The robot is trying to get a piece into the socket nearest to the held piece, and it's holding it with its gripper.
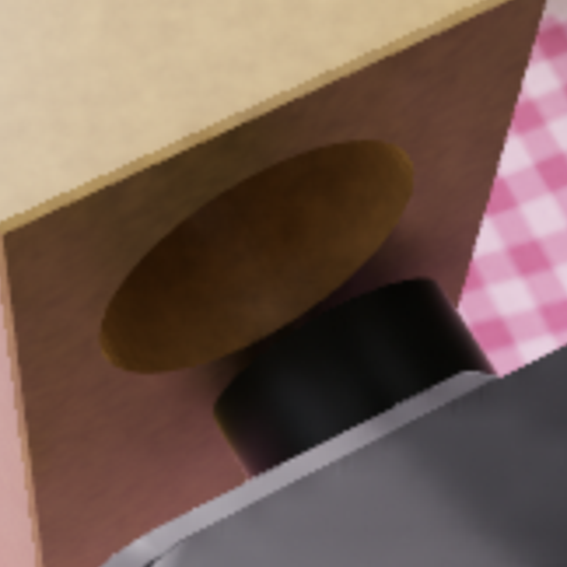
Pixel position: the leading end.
(328, 353)

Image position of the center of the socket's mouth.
(259, 261)

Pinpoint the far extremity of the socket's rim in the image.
(296, 317)

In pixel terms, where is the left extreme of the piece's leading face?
(215, 421)

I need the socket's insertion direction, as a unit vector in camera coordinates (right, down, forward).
[-0.47, -0.73, 0.50]

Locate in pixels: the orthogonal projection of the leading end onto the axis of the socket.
(273, 283)

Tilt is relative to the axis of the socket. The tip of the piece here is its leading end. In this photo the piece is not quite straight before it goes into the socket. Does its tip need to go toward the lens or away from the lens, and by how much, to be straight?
Away from the lens, 5°

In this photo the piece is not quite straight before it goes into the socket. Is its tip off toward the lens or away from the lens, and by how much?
Toward the lens, 5°

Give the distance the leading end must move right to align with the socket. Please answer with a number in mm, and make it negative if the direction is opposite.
-0.5

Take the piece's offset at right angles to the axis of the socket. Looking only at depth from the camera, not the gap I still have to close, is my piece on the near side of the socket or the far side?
It's on the far side.

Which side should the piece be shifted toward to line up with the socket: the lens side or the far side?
the lens side
